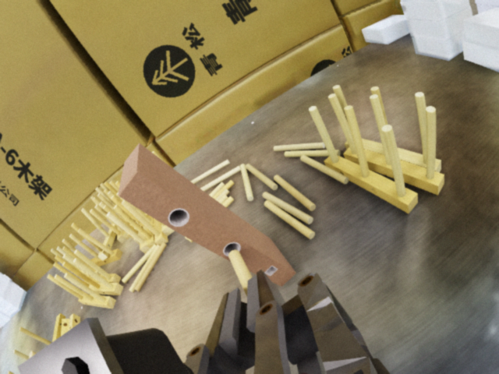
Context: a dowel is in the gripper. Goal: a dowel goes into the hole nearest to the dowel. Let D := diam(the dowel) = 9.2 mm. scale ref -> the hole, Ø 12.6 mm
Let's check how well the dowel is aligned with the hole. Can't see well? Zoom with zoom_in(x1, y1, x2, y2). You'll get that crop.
zoom_in(180, 210, 280, 310)
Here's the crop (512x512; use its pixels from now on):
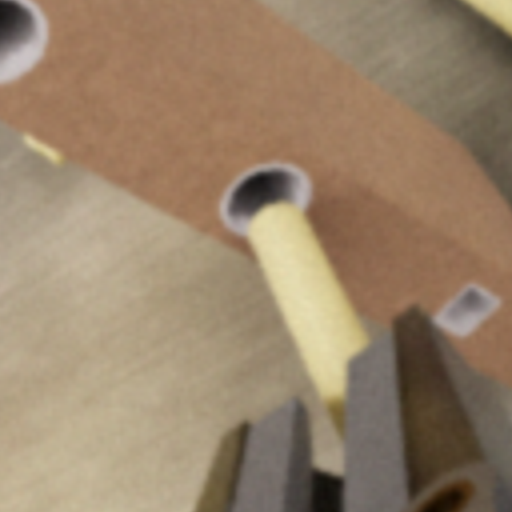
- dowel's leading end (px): (275, 223)
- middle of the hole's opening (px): (266, 200)
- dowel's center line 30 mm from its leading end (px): (341, 359)
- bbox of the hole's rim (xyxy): [227, 169, 304, 231]
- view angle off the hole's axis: 44°
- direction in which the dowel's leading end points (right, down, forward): [-0.35, -0.43, 0.83]
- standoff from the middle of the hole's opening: 3.5 mm
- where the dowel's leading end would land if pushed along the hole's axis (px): (268, 210)
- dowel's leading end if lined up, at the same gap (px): (273, 214)
